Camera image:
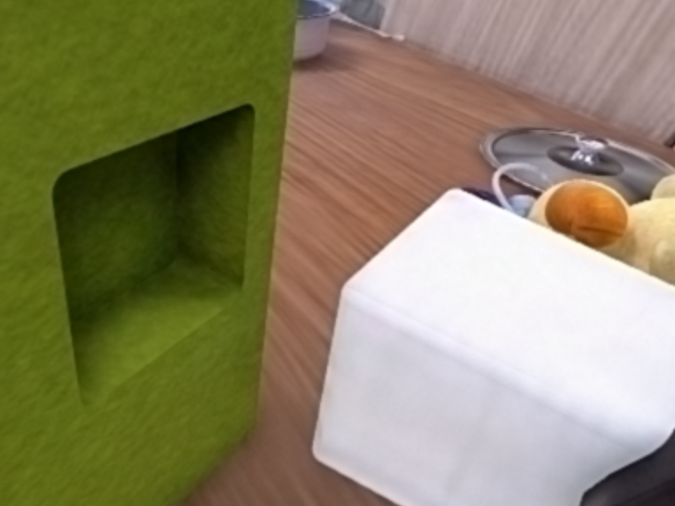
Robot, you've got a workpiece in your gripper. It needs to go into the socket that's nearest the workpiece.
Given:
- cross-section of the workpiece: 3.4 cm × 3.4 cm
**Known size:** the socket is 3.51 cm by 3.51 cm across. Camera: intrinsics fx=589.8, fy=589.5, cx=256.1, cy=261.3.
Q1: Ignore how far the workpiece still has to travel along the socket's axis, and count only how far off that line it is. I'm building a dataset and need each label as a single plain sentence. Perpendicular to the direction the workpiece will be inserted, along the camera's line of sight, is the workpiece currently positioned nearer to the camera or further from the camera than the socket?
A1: It is positioned further from the camera.
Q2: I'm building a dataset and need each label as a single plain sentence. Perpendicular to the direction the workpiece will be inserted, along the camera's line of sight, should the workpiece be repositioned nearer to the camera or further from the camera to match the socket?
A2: It should be repositioned nearer to the camera.
